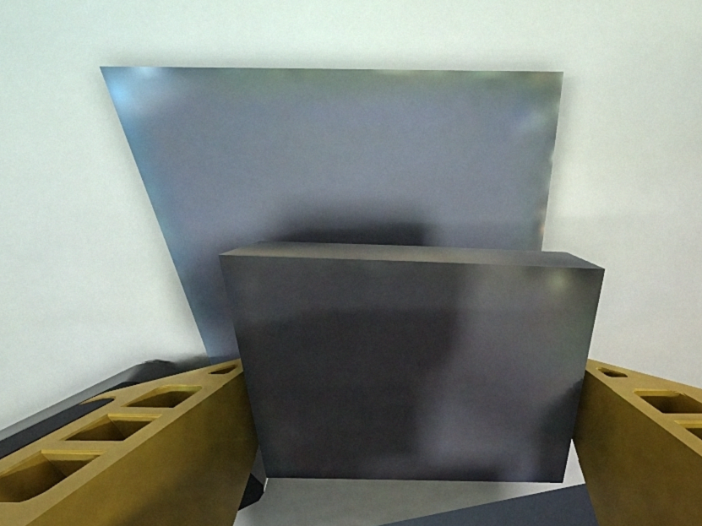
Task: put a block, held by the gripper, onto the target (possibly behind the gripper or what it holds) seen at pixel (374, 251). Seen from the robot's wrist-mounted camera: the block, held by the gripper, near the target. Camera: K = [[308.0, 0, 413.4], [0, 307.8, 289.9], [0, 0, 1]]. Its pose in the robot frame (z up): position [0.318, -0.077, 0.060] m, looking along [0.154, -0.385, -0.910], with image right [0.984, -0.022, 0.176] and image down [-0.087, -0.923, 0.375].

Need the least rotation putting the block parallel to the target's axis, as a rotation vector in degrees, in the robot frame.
[4, 11, 0]
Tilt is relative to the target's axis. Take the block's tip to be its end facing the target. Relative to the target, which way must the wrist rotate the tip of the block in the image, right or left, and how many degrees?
Left, 9 degrees
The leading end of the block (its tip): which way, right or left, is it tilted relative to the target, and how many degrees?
Right, 9°
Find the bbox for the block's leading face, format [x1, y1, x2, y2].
[259, 240, 570, 433]
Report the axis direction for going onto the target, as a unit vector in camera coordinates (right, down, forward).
[-0.18, -0.38, 0.91]
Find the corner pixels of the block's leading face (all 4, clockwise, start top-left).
(259, 240), (570, 245), (537, 433), (286, 429)
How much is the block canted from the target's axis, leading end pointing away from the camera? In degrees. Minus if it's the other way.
6
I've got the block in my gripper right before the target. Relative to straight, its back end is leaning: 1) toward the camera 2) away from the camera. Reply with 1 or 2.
1
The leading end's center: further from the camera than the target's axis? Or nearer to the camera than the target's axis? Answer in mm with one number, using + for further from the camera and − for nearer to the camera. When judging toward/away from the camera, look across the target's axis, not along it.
31.3
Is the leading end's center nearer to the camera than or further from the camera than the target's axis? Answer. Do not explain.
further
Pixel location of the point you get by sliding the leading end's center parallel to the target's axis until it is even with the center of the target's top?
(408, 329)
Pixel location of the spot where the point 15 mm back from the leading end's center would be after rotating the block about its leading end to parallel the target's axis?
(422, 375)
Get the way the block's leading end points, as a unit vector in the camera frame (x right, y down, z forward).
[0.01, -0.32, 0.95]
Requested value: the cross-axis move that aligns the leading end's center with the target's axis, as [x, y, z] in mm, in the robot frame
[-10.0, 29.9, 0.0]
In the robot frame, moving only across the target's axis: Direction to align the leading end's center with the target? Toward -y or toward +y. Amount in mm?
+y, 29.9 mm
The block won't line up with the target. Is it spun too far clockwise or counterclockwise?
It's spun 3° too far clockwise.
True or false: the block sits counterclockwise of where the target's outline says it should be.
False.
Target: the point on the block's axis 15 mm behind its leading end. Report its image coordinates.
(413, 373)
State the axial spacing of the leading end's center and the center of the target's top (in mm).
11.8 mm
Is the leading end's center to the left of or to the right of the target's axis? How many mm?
right, 3.5 mm
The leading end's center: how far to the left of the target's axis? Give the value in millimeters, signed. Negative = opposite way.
-3.5
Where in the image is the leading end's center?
(413, 347)
